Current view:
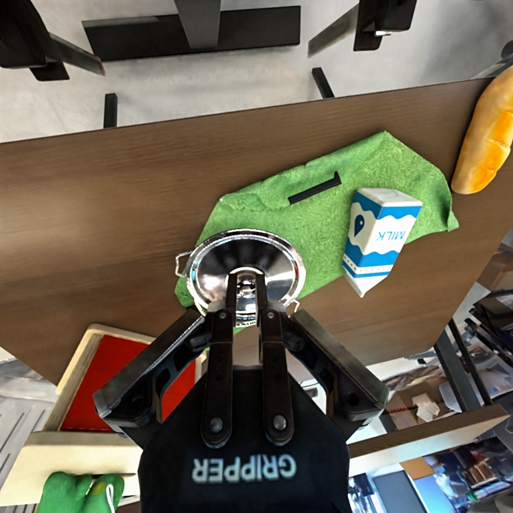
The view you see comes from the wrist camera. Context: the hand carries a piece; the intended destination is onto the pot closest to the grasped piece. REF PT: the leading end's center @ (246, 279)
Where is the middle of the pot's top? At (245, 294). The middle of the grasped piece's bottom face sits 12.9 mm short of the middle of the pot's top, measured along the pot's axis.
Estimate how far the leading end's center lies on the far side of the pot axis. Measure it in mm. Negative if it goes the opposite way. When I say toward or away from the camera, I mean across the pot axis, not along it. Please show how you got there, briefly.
Leading end at (246, 279), pot at (245, 294)
Gap along the axis ≈ 12.9 mm
Pushed straight on, it lands at (244, 270)
Its miss has a component of 24.0 px towards the camera
Scale that way ≈ 0.8 px/mm
Offset = 24.0 / 0.8 = 30.0 mm
Final answer: -30.0
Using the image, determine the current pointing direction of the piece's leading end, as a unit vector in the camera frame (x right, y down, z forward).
[-0.04, -0.60, 0.80]
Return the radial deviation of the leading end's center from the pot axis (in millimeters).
30.1
